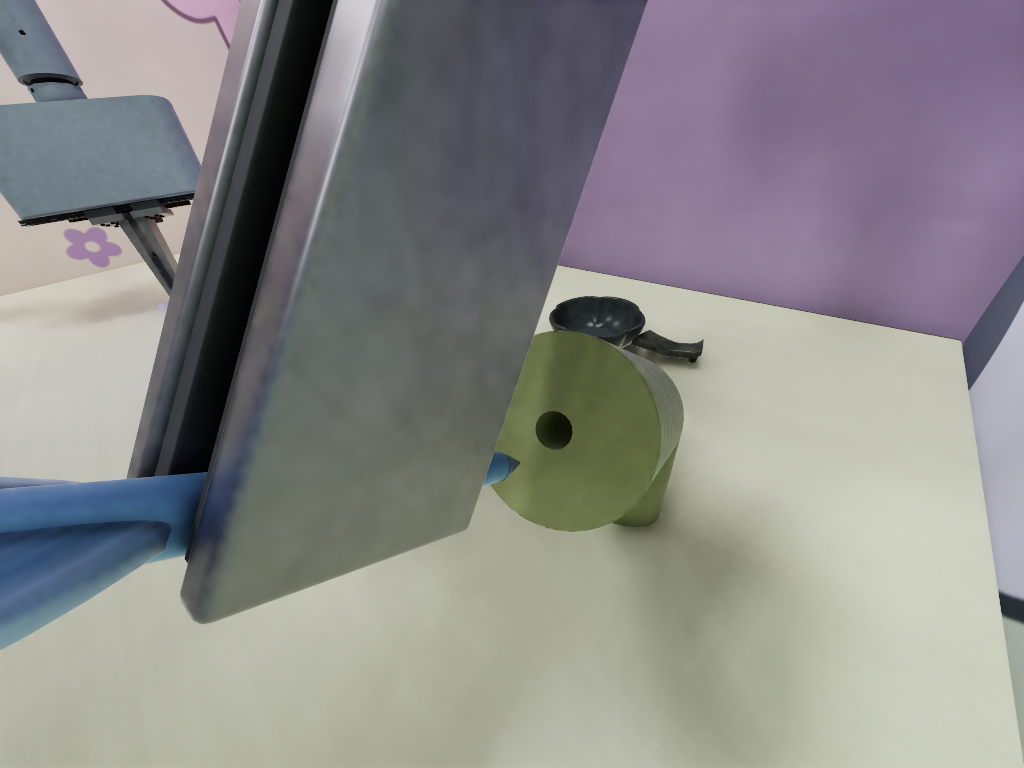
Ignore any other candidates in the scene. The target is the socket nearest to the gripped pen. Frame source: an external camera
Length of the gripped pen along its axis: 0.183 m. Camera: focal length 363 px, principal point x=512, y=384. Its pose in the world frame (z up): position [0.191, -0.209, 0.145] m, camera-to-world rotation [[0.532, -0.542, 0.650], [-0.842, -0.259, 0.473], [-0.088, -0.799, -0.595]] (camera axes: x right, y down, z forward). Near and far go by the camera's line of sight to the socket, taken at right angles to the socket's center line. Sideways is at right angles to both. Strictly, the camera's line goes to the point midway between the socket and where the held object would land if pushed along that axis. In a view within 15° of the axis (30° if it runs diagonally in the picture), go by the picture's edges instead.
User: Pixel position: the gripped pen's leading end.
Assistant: x=519, y=462
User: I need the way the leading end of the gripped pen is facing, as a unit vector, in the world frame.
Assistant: [0.76, -0.03, -0.64]
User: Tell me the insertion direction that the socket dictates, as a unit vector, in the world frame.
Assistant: [0.82, 0.00, -0.57]
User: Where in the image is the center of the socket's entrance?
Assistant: x=553, y=430
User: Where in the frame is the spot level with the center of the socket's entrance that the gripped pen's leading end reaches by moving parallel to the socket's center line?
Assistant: x=532, y=457
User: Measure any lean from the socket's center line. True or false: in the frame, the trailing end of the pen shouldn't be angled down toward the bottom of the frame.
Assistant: False
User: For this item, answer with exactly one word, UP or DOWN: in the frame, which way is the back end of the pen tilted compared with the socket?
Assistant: UP
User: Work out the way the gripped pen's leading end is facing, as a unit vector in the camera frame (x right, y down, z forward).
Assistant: [0.49, 0.11, 0.86]
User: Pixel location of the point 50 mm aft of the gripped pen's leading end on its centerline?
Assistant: x=284, y=502
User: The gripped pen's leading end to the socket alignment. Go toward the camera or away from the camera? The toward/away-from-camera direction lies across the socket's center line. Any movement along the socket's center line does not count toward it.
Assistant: toward
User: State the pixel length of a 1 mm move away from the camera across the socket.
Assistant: 4.0
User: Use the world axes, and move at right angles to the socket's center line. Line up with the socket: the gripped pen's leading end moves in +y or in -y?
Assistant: -y
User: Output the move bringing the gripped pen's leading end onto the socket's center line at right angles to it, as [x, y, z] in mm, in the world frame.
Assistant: [4.5, -3.2, 6.5]
